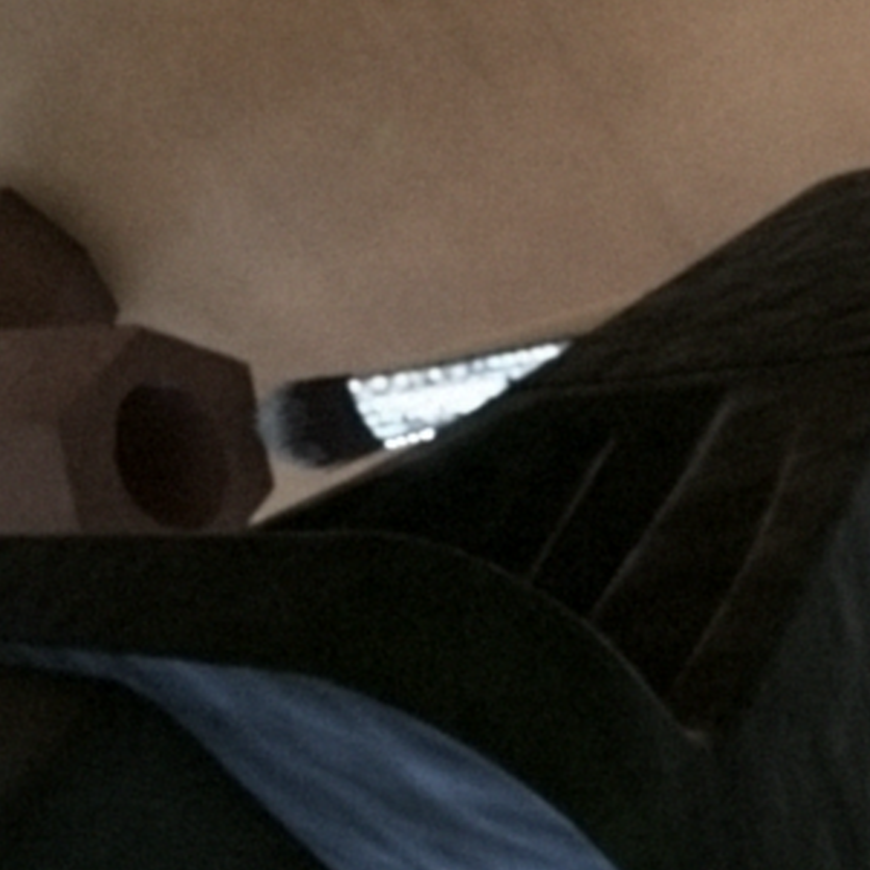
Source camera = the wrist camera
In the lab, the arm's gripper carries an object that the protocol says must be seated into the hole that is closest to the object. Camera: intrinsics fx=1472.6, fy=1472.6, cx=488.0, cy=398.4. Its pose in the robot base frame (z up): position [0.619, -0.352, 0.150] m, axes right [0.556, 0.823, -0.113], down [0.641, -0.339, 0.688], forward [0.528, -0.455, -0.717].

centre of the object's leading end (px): (267, 439)
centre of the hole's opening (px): (172, 458)
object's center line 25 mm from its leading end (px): (459, 389)
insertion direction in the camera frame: [-0.73, -0.01, 0.68]
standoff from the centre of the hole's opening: 3.8 mm
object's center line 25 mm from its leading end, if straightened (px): (445, 447)
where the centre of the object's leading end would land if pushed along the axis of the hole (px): (243, 438)
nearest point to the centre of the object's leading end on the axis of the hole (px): (196, 460)
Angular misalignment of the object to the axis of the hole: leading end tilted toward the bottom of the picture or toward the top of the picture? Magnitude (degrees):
down, 12 degrees
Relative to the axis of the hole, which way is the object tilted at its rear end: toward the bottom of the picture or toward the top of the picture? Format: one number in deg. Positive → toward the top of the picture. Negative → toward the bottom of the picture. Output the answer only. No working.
12
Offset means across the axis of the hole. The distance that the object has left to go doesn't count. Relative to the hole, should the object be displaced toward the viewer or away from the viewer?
Toward the viewer
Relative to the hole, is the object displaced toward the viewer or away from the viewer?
Away from the viewer
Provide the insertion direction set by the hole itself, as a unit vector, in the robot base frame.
[-0.05, -0.91, -0.41]
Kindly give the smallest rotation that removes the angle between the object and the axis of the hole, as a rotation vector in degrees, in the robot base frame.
[12, 1, -3]
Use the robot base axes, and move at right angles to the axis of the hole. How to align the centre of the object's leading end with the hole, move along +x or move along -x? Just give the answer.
-x
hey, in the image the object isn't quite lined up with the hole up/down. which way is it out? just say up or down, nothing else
up
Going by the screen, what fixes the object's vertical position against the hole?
Bring it lower
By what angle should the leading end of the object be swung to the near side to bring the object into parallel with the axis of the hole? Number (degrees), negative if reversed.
-5
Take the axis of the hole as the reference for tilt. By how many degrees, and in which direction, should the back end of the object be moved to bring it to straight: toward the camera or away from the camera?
5°, toward the camera
